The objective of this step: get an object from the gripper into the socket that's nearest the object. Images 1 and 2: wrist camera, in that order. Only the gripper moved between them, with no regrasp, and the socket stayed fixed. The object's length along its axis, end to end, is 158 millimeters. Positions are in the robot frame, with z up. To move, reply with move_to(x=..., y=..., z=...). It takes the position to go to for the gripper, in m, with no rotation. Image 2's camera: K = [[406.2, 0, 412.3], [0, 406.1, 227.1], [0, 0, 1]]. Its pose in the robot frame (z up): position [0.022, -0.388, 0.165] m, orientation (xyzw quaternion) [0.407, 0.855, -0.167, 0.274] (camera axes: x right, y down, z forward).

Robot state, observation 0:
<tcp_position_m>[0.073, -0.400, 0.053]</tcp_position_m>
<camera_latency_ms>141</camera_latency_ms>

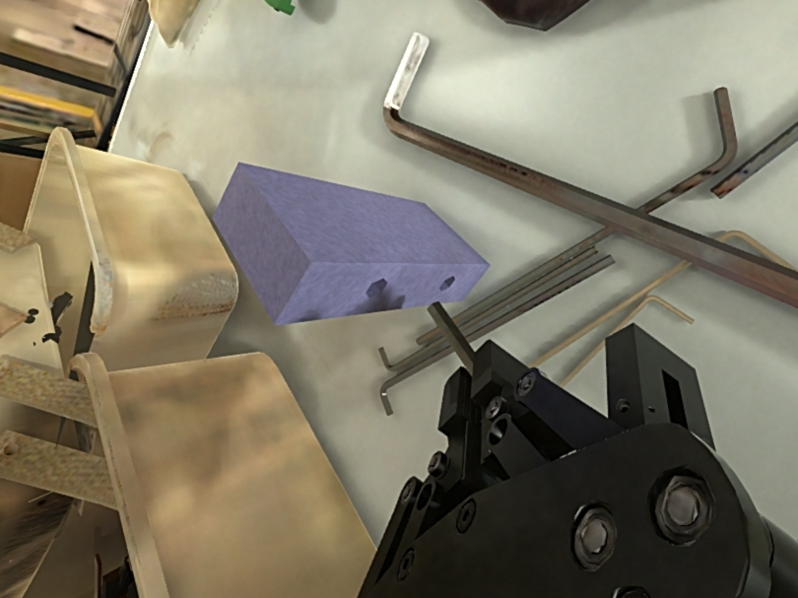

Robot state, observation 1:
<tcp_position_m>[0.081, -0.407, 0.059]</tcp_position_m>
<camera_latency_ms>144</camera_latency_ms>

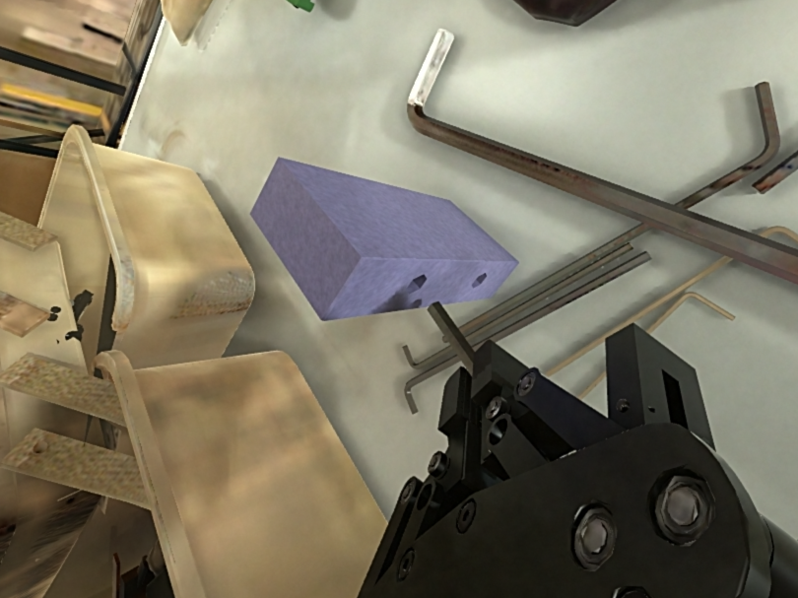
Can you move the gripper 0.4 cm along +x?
move_to(x=0.085, y=-0.407, z=0.059)
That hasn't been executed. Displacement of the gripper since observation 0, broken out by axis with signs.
[0.008, -0.007, 0.006]
